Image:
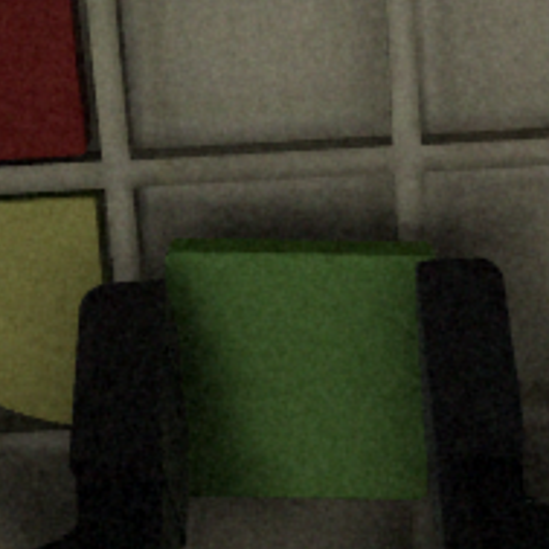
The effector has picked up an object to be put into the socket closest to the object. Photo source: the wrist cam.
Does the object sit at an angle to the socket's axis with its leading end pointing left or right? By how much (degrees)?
Left, 1°
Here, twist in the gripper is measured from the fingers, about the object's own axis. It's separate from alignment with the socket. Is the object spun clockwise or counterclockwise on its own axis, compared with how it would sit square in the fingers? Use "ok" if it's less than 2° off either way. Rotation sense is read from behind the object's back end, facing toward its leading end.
Clockwise
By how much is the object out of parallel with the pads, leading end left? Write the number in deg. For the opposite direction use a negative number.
0
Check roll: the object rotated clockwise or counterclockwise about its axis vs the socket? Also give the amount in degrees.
Clockwise, 5°
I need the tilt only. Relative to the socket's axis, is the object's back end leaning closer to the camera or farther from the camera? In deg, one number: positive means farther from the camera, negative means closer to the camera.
0
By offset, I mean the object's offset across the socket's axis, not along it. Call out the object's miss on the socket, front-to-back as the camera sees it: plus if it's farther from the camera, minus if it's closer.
+2.9 mm
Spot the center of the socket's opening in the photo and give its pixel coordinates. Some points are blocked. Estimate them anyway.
(272, 302)
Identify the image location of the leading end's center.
(299, 362)
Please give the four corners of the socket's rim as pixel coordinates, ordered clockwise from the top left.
(131, 186), (396, 172), (407, 413), (153, 427)
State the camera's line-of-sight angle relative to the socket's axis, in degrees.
24°
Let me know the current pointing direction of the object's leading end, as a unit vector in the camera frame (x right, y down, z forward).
[-0.01, -0.24, 0.97]
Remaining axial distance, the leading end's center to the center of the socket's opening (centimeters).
0.74 cm
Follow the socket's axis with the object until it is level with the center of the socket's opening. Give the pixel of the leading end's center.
(300, 330)
